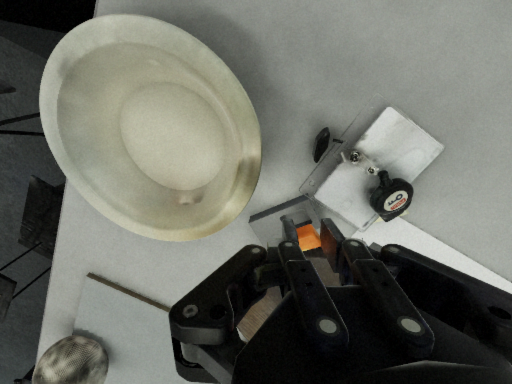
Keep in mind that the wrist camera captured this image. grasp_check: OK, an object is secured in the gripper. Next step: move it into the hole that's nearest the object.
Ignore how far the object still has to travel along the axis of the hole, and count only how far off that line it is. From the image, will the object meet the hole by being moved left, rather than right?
Yes

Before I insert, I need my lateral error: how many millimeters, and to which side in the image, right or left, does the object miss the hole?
5 mm, right

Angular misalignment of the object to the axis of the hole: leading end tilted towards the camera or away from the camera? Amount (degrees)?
towards, 7°

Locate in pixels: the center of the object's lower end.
(303, 233)

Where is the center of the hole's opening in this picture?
(295, 220)

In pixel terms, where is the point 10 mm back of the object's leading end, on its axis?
(304, 242)

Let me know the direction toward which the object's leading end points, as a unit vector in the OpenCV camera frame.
[0.08, -0.55, 0.83]

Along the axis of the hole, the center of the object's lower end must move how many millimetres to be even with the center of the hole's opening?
20 mm

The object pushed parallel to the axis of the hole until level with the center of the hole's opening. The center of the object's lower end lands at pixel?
(301, 219)
